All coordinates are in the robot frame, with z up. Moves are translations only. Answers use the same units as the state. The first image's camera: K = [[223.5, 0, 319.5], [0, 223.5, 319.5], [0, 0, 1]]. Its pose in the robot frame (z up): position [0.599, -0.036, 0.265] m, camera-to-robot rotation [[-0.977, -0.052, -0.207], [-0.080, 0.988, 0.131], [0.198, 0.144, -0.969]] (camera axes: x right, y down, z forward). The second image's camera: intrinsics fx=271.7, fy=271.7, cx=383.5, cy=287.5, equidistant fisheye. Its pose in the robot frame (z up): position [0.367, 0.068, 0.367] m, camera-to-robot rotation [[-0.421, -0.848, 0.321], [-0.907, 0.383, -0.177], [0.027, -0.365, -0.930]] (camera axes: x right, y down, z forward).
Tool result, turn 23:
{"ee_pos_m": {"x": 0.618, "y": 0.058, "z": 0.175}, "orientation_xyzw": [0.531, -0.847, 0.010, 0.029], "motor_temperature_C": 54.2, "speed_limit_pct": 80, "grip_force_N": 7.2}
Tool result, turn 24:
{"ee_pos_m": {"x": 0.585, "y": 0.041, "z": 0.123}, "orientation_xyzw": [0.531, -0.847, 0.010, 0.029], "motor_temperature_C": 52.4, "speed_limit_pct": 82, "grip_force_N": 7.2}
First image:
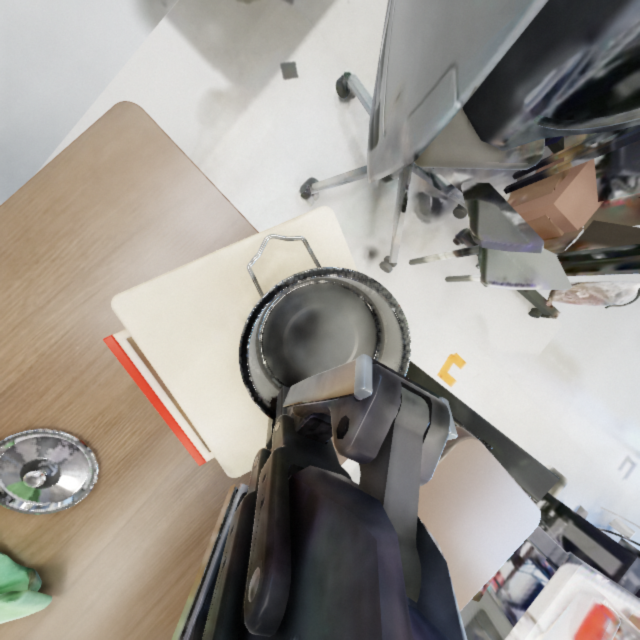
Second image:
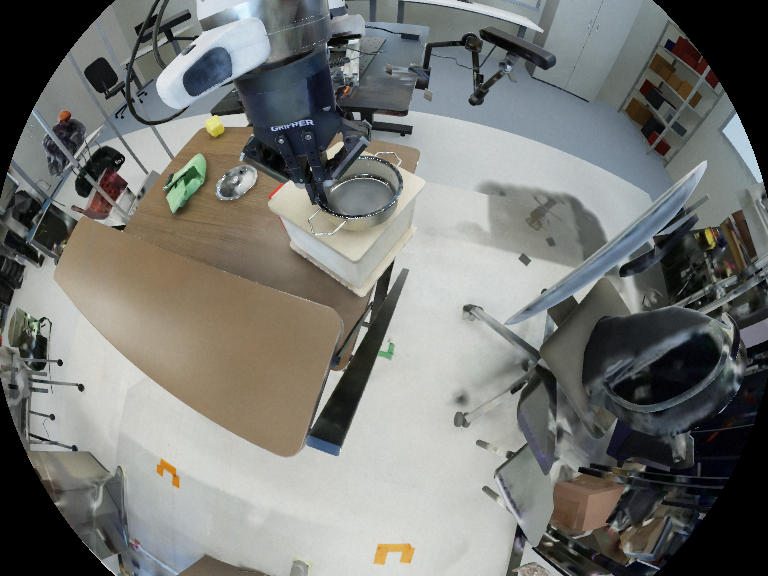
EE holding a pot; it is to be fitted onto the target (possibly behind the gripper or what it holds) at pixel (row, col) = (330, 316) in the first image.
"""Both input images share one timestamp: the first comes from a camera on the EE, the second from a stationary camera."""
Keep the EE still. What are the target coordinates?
{"x": 0.585, "y": 0.041, "z": 0.123}
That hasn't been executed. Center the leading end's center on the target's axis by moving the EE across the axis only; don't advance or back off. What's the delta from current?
{"x": 0.004, "y": -0.007, "z": 0.000}
